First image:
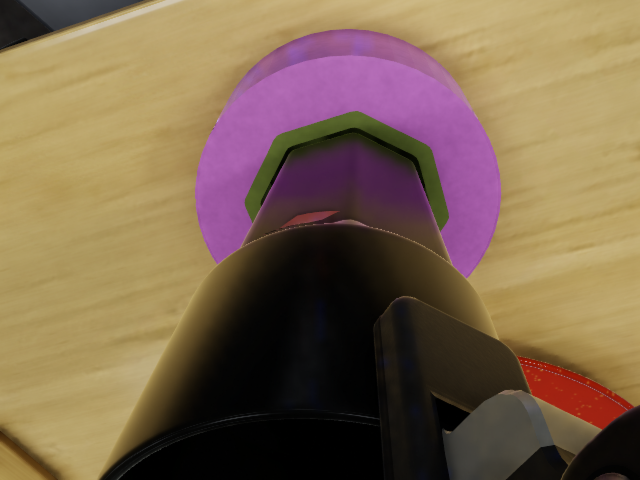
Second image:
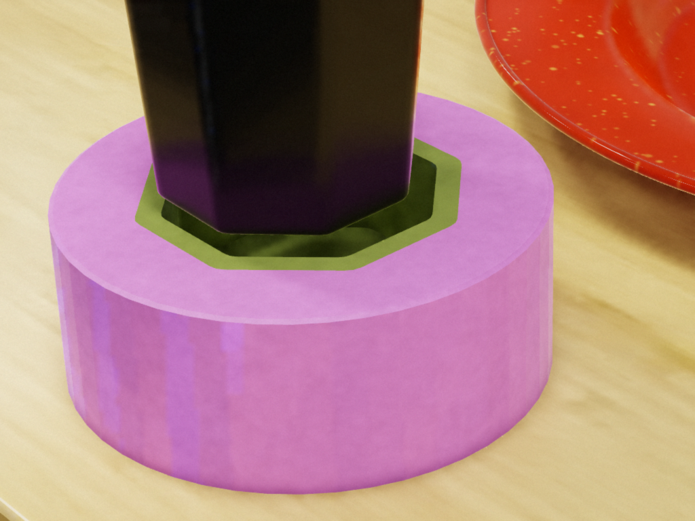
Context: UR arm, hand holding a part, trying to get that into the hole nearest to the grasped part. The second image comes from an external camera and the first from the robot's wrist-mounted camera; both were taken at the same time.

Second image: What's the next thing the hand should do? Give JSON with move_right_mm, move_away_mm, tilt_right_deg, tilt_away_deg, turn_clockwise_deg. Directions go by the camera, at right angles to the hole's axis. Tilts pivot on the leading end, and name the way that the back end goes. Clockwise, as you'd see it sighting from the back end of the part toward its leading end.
{"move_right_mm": 2.6, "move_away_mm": 1.0, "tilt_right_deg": 0, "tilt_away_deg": 2, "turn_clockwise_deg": 0}
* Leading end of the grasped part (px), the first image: [346, 209]
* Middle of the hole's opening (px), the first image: [346, 210]
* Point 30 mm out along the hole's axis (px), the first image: [347, 256]
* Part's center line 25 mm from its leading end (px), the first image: [344, 247]
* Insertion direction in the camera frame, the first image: [0.03, -0.50, 0.87]
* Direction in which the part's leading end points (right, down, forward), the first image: [0.07, -0.49, 0.87]
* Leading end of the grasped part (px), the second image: [287, 173]
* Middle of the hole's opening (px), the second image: [300, 190]
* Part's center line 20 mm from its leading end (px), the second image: [283, 85]
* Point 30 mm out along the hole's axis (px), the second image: [293, 56]
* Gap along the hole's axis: 5 mm
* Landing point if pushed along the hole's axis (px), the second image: [288, 193]
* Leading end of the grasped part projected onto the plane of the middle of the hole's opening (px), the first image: [346, 202]

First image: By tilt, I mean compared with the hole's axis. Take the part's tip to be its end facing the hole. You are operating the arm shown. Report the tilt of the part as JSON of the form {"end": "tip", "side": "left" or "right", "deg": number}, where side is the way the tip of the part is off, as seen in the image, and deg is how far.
{"end": "tip", "side": "right", "deg": 2}
